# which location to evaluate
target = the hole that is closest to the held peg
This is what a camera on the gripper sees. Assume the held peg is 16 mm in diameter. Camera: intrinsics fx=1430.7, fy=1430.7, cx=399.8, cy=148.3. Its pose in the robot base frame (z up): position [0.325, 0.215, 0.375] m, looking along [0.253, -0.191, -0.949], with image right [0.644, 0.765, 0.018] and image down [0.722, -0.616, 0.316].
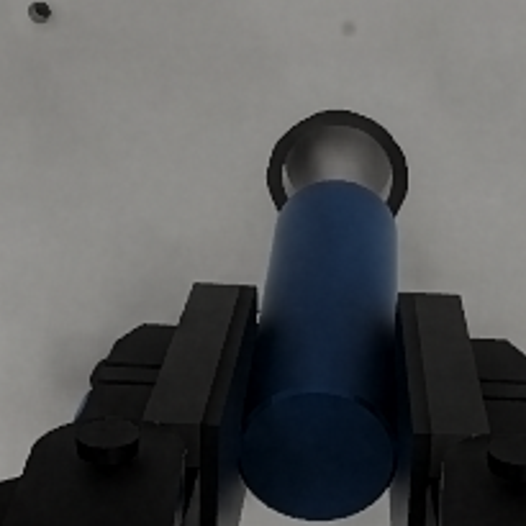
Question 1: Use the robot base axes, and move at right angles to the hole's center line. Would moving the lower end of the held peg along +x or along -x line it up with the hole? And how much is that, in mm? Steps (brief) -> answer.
Move right ≈ -0.4 mm, along [0.70, 0.71, 0.00]
Move farther from the camera ≈ 5.2 mm, along [0.71, -0.70, 0.00]
x: -0.4 × 0.7 + 5.2 × 0.71 = 3.4 mm
So: +x, 3.4 mm
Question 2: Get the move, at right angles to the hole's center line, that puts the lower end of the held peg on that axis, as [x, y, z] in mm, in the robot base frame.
[3.4, -3.9, 0.0]
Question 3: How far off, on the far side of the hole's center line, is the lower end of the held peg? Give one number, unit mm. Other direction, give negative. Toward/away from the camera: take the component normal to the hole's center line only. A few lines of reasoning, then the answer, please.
Leading end at (336, 234), hole at (337, 178)
Gap along the axis ≈ 36.4 mm
Pushed straight in, it lands at (342, 146)
Its miss has a component of 31.7 px closer to the camera
Scale that way ≈ 6.11 px/mm
Offset = 31.7 / 6.11 = 5.2 mm
So: -5.2
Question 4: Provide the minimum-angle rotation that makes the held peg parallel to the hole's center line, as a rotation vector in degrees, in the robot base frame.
[-3, -3, 0]
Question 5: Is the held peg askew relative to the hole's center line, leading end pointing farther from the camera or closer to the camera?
closer
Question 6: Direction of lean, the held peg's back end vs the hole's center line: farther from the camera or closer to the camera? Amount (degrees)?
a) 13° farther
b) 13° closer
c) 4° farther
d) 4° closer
c
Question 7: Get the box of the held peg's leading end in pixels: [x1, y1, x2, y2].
[275, 178, 397, 288]
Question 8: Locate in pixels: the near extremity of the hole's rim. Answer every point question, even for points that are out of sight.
(340, 125)
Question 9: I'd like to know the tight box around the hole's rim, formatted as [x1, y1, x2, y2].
[281, 125, 392, 229]
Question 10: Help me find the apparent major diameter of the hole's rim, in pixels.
111 px
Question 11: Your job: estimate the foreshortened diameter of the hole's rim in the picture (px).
103 px
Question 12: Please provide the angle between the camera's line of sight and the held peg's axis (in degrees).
26°
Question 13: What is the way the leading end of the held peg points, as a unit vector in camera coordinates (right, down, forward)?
[0.00, -0.39, 0.92]
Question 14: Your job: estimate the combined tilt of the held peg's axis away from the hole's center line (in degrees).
4°
